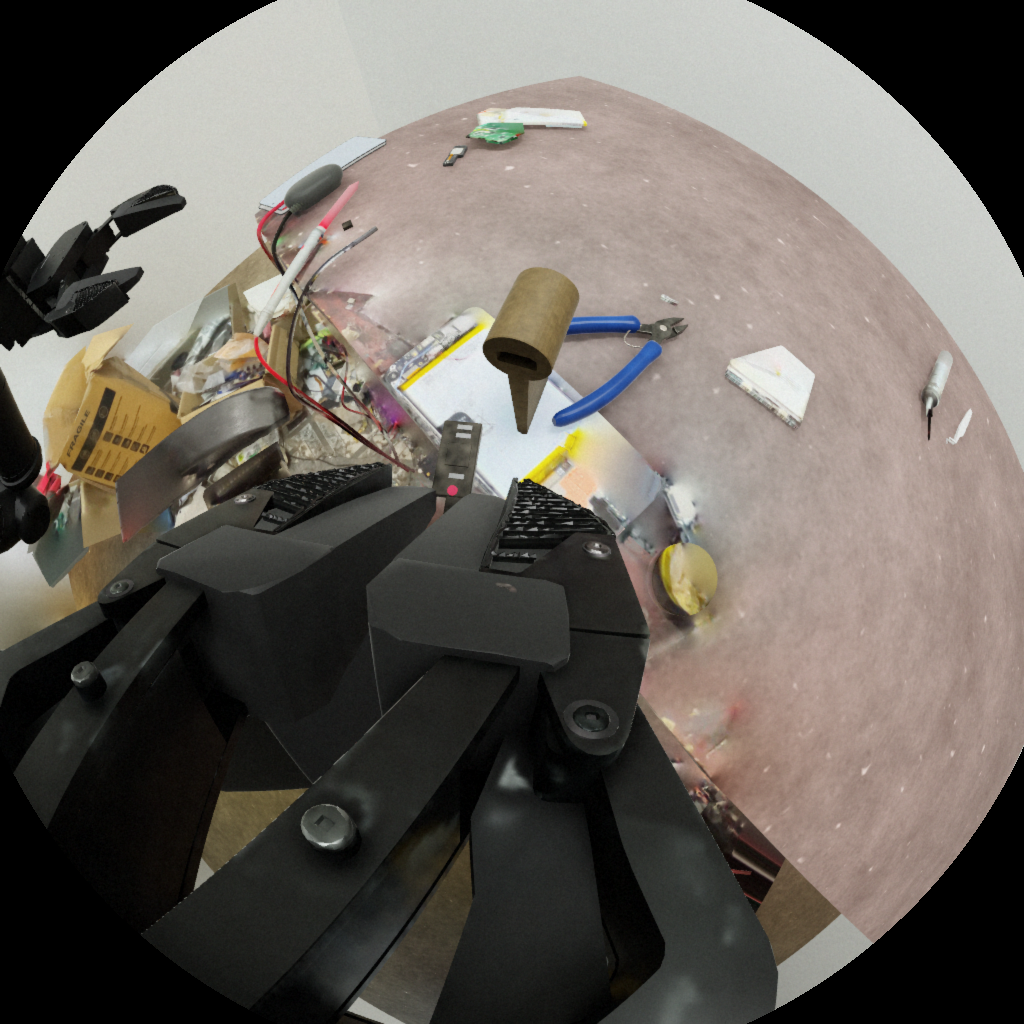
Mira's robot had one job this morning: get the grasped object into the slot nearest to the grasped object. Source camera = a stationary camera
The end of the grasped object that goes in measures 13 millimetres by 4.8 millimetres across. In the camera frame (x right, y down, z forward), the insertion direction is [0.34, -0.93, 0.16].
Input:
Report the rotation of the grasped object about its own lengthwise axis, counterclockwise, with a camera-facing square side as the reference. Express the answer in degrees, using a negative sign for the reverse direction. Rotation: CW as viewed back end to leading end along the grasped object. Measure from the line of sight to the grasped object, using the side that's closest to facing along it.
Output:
+12
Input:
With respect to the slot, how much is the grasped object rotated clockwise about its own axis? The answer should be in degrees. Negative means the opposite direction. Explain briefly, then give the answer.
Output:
Across its leading end, its midline runs from (445, 421) to (482, 425)
Matched to the slot, that would run from (445, 421) to (482, 424)
So it's rolled about 2° clockwise
Final answer: +2
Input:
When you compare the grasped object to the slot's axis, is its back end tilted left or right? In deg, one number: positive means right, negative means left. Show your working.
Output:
Leading end at (463, 423)
20 mm back along its center line: (454, 479)
If it were straight, that would be at (441, 476)
The difference has a component of 12.9 px right
At about 3.04 px/mm, that's 12.9 / 3.04 = 4.2 mm
Its back end leans asin(4.2 / 20) = 12° that way, so its leading end points left
Final answer: +12
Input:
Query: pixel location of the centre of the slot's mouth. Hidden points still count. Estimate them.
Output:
(516, 360)
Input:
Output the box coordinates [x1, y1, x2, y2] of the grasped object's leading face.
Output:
[445, 419, 482, 427]
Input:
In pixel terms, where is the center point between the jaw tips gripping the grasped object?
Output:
(450, 504)
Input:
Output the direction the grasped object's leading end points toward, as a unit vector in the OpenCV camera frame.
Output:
[0.13, -0.98, 0.16]
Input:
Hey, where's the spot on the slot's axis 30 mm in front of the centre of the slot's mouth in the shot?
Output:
(486, 430)
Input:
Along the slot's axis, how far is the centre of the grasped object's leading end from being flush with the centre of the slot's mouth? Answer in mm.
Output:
31.0 mm
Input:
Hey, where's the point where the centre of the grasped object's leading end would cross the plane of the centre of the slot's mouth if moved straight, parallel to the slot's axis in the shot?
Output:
(496, 351)
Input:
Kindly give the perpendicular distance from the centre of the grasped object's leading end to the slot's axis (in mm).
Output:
8.1
